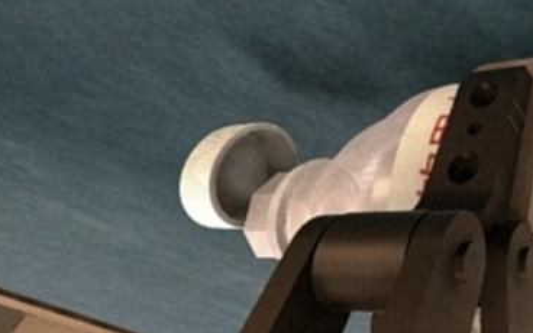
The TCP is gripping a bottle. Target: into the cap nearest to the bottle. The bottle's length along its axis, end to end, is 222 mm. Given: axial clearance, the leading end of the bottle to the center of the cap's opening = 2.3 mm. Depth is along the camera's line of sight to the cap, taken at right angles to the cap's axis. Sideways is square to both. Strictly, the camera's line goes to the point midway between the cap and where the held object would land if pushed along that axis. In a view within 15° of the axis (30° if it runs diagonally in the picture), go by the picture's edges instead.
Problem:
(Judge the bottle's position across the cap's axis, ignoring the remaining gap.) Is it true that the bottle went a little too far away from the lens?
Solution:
Yes

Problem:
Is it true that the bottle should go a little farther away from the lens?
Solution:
No
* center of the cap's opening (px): x=257, y=173
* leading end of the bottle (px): x=280, y=214
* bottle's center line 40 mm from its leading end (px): x=380, y=209
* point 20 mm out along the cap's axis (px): x=305, y=171
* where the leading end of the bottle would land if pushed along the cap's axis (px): x=275, y=214
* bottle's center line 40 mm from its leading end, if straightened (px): x=381, y=214
